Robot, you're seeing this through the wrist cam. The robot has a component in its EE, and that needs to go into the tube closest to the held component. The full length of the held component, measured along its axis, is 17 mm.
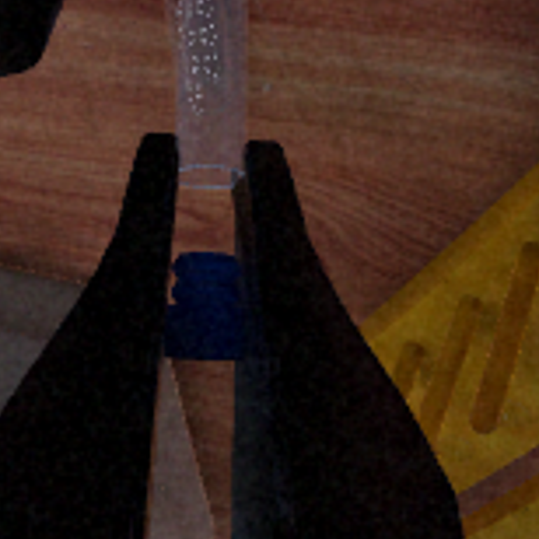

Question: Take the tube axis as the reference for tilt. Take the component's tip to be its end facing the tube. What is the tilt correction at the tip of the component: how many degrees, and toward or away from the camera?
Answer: 6.0° away from the camera

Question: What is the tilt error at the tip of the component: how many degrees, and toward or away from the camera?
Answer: 6.0° toward the camera

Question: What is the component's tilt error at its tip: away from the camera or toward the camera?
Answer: The tip is off by 6.0° toward the camera.
